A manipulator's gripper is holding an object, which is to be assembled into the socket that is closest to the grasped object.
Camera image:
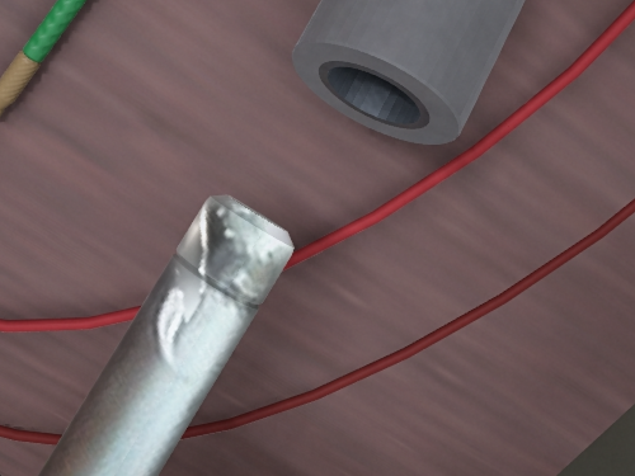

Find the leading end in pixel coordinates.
(257, 213)

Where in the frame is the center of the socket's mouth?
(373, 95)

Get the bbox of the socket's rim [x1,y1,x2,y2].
[327, 66, 420, 123]

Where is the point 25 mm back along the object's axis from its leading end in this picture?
(196, 313)

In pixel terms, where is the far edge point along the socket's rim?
(363, 111)

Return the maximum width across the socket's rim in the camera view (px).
103 px

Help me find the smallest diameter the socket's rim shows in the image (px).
37 px

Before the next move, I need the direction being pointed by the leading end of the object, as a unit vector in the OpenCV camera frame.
[0.52, -0.85, 0.03]

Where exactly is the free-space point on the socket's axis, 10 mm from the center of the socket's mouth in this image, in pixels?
(353, 133)

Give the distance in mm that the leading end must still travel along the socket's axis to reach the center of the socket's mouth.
36.3 mm

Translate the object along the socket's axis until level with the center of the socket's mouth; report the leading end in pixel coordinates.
(333, 74)

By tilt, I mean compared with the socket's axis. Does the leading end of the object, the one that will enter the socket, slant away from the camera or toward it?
toward

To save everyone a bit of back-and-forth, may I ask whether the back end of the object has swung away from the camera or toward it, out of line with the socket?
Away

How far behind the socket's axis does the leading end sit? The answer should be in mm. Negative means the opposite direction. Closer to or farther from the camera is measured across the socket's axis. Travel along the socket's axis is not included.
-0.6

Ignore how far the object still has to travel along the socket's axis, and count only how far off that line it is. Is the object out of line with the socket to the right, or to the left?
left

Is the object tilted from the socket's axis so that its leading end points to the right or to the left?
right

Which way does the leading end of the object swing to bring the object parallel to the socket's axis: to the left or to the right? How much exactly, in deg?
left, 3°
